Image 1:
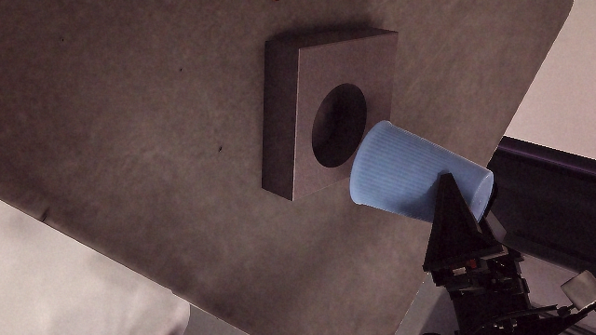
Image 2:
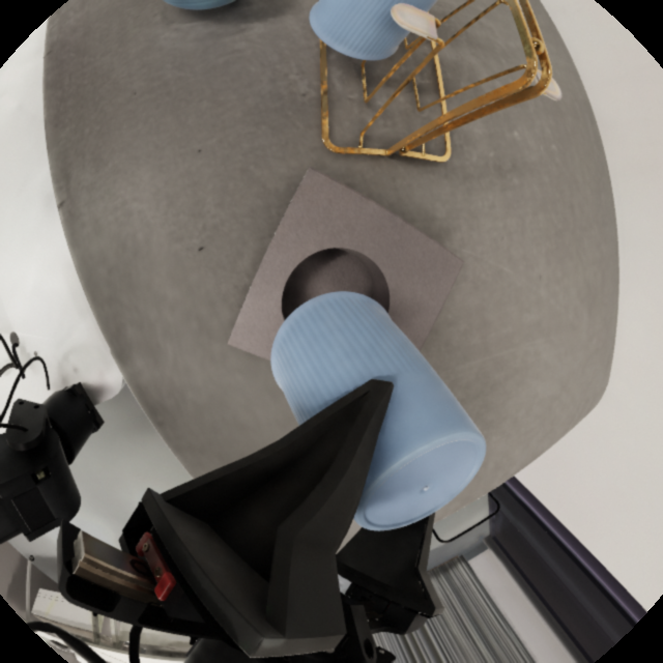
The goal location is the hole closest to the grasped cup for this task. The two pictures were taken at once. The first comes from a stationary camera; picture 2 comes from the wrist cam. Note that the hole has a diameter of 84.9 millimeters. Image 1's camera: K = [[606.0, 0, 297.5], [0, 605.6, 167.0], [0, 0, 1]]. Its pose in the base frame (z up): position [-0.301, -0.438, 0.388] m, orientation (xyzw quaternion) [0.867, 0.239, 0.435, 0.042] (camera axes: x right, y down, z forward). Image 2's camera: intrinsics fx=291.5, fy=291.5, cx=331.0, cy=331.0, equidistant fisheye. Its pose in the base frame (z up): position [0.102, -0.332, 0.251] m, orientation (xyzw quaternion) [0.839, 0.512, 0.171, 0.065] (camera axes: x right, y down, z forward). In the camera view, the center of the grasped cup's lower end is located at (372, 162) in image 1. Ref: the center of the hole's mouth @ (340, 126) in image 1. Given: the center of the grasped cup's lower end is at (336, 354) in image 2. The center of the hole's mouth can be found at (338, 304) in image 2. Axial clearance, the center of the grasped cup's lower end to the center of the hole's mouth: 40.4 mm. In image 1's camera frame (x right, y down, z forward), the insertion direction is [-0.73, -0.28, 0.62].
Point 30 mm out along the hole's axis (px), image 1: (365, 133)
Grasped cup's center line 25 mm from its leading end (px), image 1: (395, 170)
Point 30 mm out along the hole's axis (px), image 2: (349, 313)
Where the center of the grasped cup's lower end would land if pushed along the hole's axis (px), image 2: (324, 335)
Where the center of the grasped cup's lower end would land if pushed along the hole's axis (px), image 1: (339, 151)
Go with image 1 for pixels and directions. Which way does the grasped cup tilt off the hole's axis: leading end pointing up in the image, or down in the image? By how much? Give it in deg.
1.6° up
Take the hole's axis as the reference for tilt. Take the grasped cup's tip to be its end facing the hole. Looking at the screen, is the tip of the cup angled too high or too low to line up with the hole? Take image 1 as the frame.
Too high
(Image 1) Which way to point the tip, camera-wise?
Away from the camera.
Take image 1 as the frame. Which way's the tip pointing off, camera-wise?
Toward the camera.
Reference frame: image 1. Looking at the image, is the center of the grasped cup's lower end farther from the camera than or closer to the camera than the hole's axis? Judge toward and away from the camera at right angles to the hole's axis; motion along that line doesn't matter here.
Farther
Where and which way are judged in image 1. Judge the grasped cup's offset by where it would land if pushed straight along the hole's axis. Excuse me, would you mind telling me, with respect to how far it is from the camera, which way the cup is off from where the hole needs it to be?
Too far from the camera
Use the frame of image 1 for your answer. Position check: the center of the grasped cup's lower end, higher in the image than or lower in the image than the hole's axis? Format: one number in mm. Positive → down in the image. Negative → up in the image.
24
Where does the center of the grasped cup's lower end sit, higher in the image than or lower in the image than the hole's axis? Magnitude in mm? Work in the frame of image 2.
24 mm lower
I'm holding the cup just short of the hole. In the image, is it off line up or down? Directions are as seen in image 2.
down
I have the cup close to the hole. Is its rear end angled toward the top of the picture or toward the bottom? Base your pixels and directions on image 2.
Bottom
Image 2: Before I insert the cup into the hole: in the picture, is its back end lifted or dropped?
Dropped
